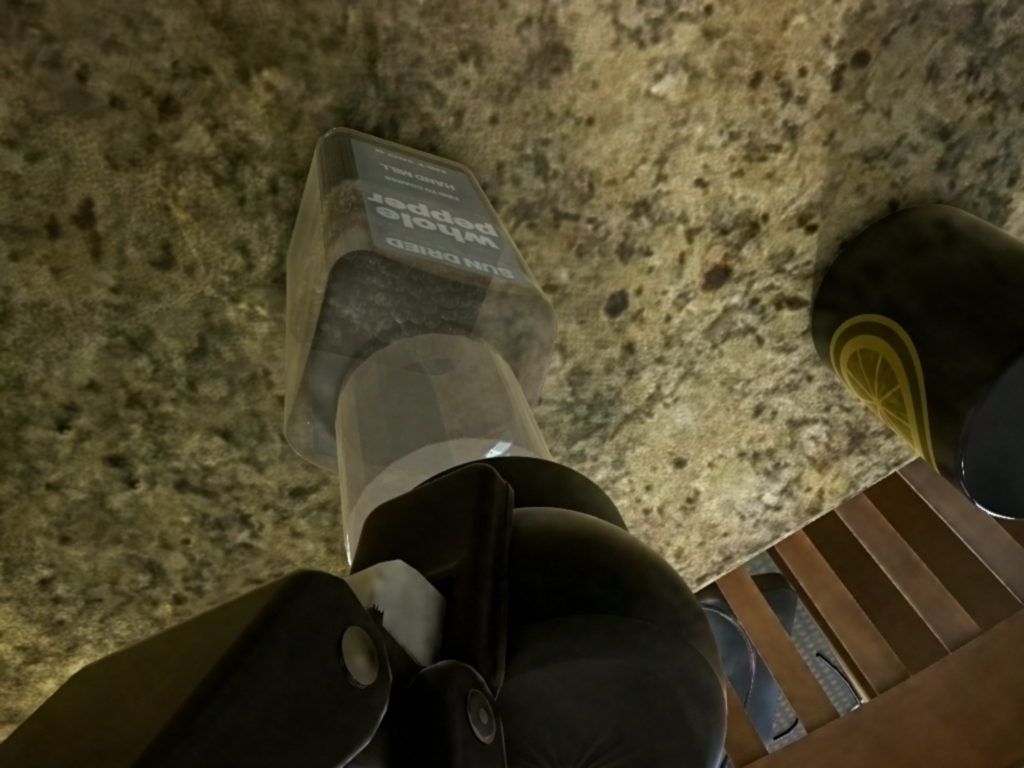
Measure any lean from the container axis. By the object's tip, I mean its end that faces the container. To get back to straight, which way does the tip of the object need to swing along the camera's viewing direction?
Toward the camera

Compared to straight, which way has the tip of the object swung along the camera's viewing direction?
Away from the camera

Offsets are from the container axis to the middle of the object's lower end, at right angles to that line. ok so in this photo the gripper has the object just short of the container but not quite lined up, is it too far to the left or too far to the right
too far to the right

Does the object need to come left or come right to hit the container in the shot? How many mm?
Left, 3.9 mm

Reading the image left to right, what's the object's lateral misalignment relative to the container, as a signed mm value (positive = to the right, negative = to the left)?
+3.9 mm

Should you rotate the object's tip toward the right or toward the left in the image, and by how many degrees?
Toward the right, 1.5°
